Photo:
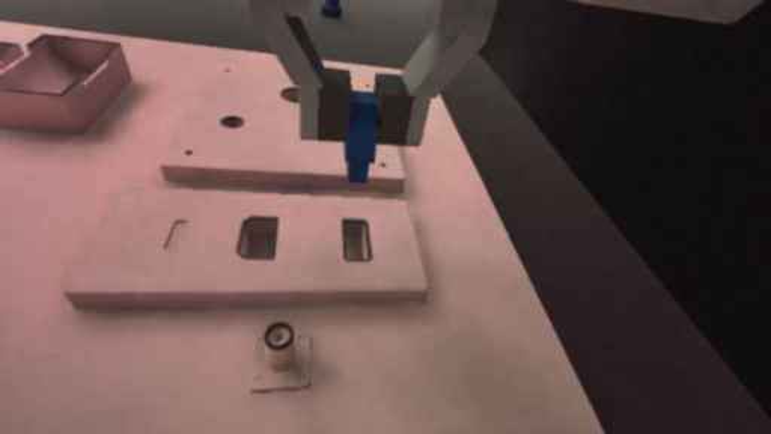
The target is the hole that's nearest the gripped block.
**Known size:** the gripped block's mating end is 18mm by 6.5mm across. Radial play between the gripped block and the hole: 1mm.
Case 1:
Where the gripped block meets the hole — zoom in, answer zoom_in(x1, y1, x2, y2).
zoom_in(240, 90, 460, 310)
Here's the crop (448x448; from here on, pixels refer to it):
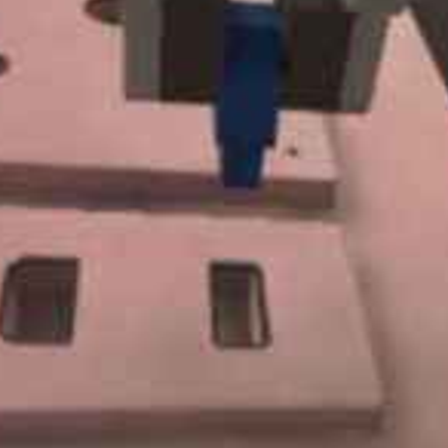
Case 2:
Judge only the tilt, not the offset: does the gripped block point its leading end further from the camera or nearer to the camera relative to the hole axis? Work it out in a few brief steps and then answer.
Leading end at (236, 159)
20 mm back along its center line: (246, 49)
If it were straight, that would be at (250, 54)
The difference has a component of 4.7 px further from the camera
At about 3.16 px/mm, that's 4.7 / 3.16 = 1.5 mm
Its top leans asin(1.5 / 20) = 4° that way, so its leading end points nearer to the camera
So: nearer
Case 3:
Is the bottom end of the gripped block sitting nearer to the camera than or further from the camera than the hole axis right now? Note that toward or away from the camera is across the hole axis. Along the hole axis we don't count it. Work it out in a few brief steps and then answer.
Leading end at (236, 159), hole at (237, 302)
Gap along the axis ≈ 30.2 mm
Pushed straight in, it lands at (219, 281)
Its miss has a component of 18.7 px further from the camera
Scale that way ≈ 3.67 px/mm
Offset = 18.7 / 3.67 = 5.1 mm
So: further
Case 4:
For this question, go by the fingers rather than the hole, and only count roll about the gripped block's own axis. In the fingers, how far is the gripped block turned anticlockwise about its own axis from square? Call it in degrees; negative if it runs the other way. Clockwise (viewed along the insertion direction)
+1
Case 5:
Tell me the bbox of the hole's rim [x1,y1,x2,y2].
[213, 265, 264, 343]
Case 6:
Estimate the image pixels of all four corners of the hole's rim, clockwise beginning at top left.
(213, 265), (255, 266), (264, 343), (218, 342)
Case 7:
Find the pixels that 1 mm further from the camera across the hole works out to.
3.8
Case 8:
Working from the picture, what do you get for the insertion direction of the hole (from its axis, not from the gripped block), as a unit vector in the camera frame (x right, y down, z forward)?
[-0.17, 0.72, 0.68]
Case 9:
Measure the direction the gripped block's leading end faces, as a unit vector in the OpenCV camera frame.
[-0.13, 0.77, 0.63]
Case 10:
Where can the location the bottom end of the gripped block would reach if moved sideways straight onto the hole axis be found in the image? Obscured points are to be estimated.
(257, 180)
